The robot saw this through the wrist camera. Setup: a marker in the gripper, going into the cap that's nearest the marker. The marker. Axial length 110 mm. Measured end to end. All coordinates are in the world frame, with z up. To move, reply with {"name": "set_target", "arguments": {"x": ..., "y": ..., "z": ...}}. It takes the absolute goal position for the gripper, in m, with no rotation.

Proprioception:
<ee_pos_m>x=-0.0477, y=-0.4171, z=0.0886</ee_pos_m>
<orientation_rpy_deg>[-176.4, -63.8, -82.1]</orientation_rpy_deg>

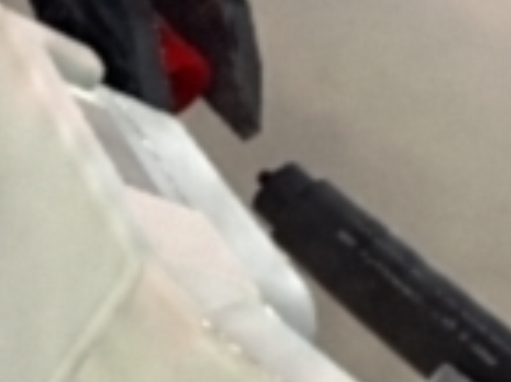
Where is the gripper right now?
x=-0.0477, y=-0.4171, z=0.0886
